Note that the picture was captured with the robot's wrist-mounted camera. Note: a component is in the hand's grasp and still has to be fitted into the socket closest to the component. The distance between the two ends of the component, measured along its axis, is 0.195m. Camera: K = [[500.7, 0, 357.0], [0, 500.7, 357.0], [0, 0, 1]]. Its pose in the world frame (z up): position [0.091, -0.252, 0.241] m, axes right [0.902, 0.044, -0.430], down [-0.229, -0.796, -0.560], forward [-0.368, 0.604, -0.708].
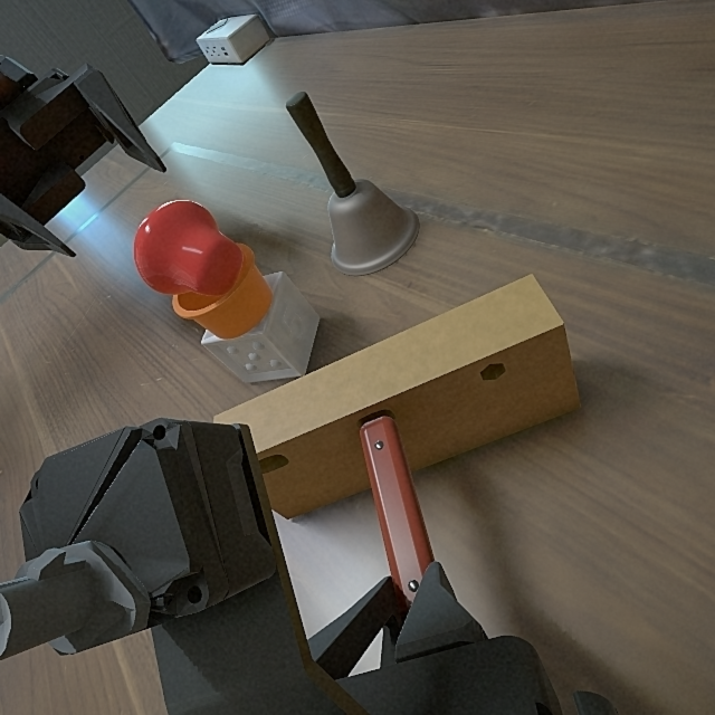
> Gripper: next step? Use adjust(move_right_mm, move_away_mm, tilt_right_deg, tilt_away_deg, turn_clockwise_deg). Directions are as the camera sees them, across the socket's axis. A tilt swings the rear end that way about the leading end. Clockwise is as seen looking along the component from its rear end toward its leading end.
adjust(-0.4, 4.0, -1, -7, 0)
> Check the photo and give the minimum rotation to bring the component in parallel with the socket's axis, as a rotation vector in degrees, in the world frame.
[-7, -2, 1]
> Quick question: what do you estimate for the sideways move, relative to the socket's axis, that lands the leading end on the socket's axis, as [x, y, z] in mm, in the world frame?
[-1.5, -0.3, -3.7]
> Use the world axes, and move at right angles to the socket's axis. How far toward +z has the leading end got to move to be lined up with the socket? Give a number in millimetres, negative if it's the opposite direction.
-3.7
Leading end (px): (376, 421)
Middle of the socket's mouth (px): (375, 420)
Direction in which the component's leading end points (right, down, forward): [-0.20, -0.80, 0.57]
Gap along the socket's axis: 3.6 mm
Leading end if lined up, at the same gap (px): (377, 426)
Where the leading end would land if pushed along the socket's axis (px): (375, 415)
